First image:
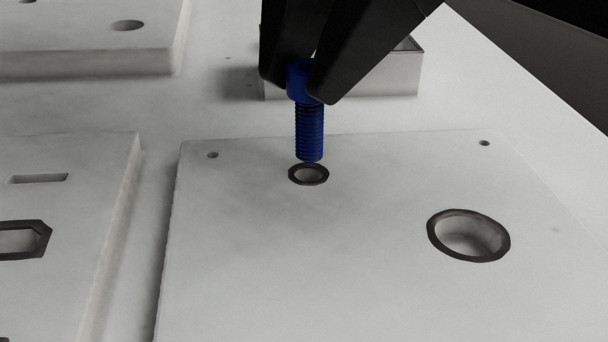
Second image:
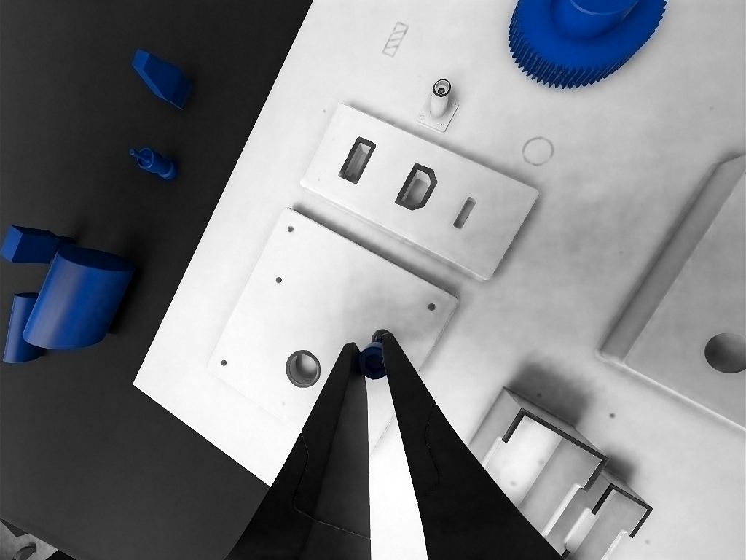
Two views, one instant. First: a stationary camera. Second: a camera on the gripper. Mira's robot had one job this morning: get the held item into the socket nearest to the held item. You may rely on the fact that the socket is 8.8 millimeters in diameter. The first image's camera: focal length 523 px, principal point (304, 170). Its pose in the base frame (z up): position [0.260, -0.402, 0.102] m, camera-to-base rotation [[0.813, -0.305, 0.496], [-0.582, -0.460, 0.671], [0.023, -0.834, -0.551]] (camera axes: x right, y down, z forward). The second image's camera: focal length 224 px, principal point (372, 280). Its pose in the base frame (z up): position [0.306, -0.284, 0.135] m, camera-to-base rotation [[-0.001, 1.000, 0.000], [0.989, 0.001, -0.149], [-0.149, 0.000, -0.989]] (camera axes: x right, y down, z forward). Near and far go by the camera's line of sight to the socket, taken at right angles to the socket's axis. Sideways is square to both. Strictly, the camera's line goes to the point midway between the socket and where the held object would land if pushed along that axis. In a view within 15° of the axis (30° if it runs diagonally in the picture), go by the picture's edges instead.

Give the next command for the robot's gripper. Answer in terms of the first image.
It's lined up and straight, so push it straight in.
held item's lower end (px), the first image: (309, 155)
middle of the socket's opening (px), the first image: (308, 173)
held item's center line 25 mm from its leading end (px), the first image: (309, 77)
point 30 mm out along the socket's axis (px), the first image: (311, 81)
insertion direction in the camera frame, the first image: [-0.02, 0.83, 0.55]
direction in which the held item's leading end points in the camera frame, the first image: [0.00, 0.82, 0.57]
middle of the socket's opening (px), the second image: (383, 341)
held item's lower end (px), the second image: (382, 344)
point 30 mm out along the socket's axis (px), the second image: (375, 361)
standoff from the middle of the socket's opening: 6 mm
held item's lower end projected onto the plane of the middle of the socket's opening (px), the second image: (383, 341)
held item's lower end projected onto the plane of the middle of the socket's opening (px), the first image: (308, 173)
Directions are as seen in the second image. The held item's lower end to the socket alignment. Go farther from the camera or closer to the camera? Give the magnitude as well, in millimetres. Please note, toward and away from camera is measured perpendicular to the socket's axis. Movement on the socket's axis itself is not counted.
0 mm
